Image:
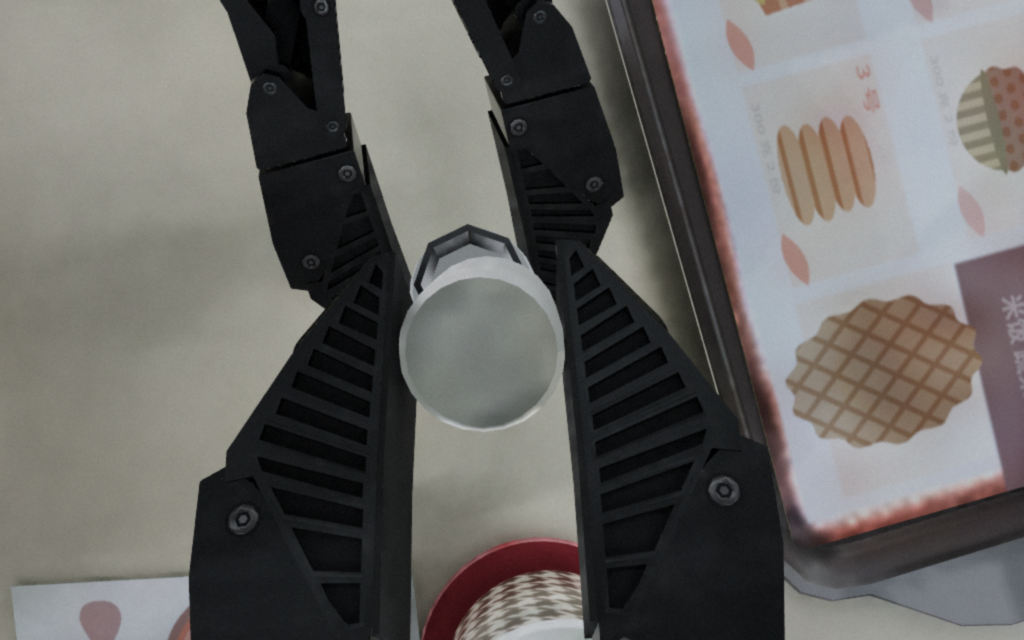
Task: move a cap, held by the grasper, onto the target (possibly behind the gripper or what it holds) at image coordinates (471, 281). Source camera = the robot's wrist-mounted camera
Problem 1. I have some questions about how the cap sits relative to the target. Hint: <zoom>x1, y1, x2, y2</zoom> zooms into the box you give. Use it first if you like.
<zoom>360, 190, 730, 560</zoom>
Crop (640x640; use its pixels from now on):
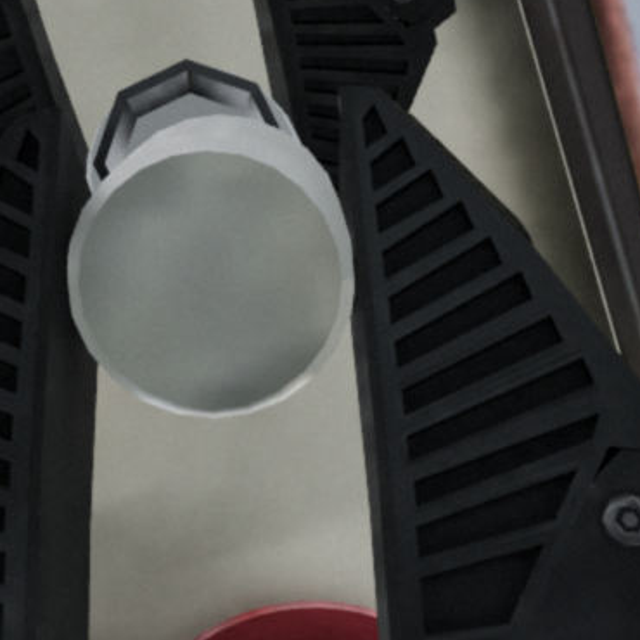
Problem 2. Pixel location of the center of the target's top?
(192, 157)
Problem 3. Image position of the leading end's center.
(222, 237)
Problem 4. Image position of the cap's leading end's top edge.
(221, 114)
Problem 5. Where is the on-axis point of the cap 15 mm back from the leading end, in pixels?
(215, 261)
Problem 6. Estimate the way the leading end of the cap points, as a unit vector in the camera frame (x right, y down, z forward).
[0.02, -0.17, 0.99]
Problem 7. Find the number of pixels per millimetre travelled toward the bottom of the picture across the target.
7.9
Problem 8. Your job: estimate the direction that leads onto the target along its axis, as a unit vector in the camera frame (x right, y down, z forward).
[-0.04, 0.02, 1.00]
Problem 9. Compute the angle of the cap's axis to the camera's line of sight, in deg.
11
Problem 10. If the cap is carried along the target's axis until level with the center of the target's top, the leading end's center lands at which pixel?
(221, 237)
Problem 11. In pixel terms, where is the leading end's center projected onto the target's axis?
(192, 155)
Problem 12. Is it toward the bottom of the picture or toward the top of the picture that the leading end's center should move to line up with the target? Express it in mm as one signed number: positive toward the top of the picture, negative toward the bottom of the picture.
+10.1
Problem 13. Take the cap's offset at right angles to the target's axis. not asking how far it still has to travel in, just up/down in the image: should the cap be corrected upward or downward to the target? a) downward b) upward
b
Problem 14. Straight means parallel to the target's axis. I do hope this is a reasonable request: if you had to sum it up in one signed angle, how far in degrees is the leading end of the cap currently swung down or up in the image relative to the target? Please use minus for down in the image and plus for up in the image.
+11°
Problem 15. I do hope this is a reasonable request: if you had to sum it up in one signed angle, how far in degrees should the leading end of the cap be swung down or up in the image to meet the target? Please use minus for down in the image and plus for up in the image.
-11°
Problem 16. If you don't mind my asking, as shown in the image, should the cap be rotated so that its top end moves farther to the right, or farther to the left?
Its top end should move 3° farther to the right.
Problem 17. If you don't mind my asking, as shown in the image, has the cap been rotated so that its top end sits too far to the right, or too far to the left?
Its top end sits 3° too far to the left.
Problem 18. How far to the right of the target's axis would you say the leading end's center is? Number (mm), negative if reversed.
+3.7
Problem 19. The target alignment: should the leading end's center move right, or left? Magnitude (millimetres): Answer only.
3.7 mm left
